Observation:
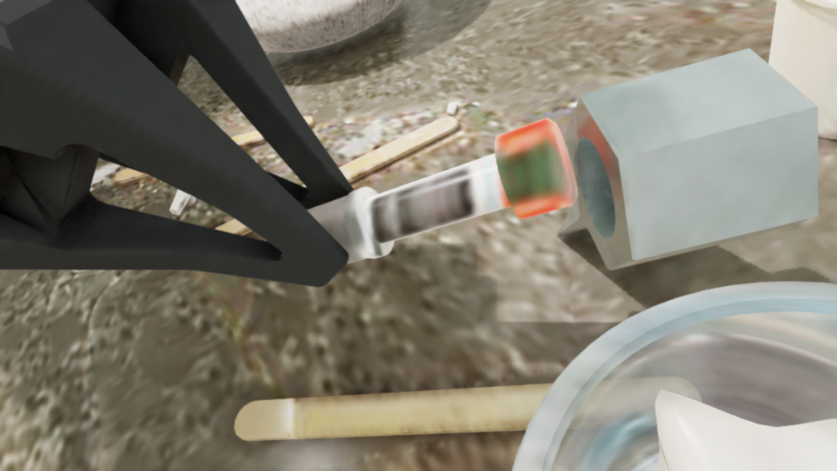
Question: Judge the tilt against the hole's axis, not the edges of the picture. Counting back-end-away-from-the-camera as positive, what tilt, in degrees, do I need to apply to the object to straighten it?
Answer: -19 degrees

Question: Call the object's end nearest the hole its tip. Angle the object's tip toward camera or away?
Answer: away

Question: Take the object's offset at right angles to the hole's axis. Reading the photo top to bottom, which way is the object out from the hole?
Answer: Toward the top

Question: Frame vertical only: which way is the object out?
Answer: Toward the top

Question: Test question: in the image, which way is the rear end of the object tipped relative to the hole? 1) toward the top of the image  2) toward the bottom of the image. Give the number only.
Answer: 2

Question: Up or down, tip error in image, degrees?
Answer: Up 3°

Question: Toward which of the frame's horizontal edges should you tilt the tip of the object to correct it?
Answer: Toward the bottom edge
